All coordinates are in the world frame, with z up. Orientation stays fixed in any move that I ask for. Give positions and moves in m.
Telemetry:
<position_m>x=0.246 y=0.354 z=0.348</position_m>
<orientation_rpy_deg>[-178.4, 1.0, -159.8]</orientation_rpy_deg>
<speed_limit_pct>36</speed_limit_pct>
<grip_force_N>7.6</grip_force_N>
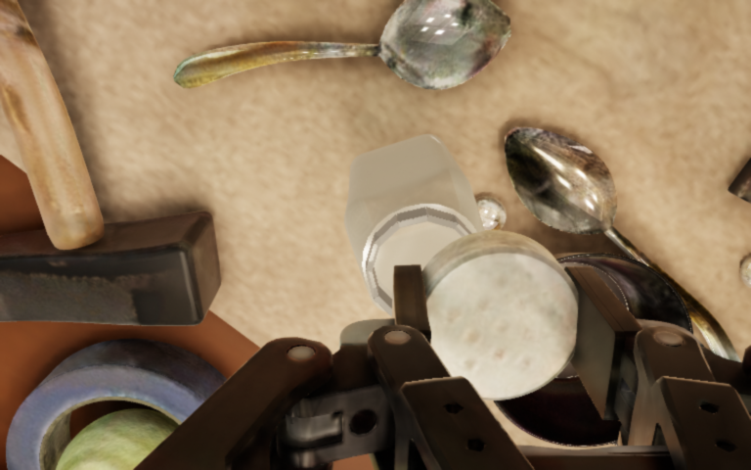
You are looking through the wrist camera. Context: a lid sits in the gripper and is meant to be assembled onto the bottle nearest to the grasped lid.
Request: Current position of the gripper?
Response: x=0.246 y=0.354 z=0.348
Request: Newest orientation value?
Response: [-178.4, 1.0, -159.8]
